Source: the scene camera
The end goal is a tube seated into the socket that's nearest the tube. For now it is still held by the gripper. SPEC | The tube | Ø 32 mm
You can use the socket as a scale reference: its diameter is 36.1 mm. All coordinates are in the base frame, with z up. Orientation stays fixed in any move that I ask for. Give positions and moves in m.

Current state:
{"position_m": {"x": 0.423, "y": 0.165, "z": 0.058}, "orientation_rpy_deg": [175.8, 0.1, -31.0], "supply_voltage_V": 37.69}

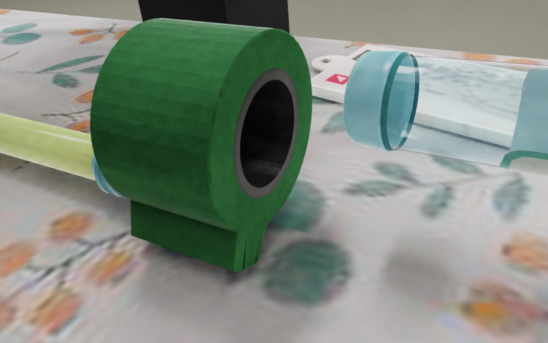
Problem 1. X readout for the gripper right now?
0.423 m
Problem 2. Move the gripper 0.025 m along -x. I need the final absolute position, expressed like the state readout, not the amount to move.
{"x": 0.398, "y": 0.165, "z": 0.058}
